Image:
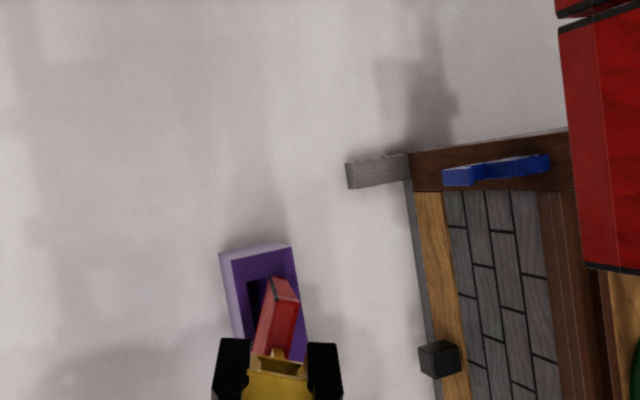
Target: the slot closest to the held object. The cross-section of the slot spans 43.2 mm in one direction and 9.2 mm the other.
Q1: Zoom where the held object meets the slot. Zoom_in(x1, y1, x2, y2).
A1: zoom_in(200, 110, 490, 400)
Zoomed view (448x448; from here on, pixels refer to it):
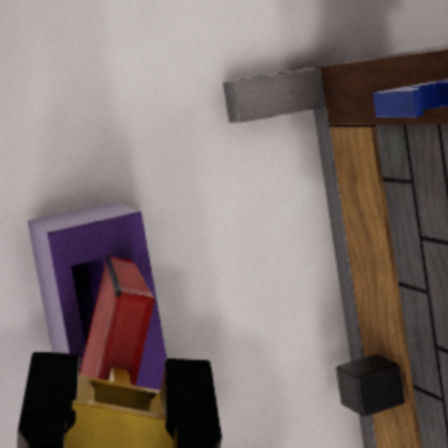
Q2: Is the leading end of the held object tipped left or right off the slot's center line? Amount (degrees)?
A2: Right, 13°
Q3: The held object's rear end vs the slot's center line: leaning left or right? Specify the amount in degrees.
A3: Left, 13°
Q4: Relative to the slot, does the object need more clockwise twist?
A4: No.
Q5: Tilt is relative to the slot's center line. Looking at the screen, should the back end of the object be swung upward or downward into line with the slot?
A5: downward
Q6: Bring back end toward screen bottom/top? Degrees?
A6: Toward screen bottom, 2°
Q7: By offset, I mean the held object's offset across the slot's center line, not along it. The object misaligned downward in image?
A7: No
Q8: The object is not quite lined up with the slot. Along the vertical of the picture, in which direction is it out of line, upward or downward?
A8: Upward
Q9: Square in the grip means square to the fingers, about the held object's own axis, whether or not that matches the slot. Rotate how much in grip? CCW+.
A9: +8°
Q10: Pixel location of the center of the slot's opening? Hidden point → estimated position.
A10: (99, 335)
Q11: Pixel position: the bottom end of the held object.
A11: (103, 330)
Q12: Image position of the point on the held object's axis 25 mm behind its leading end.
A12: (106, 350)
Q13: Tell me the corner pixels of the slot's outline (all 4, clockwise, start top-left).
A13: (70, 266), (102, 258), (128, 403), (97, 412)
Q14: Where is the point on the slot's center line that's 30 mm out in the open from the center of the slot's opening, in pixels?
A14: (130, 363)
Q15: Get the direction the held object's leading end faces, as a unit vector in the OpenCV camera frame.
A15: [-0.13, 0.03, 0.99]
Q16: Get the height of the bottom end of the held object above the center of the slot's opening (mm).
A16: 3.4 mm
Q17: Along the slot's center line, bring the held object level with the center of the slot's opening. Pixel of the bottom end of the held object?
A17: (100, 327)
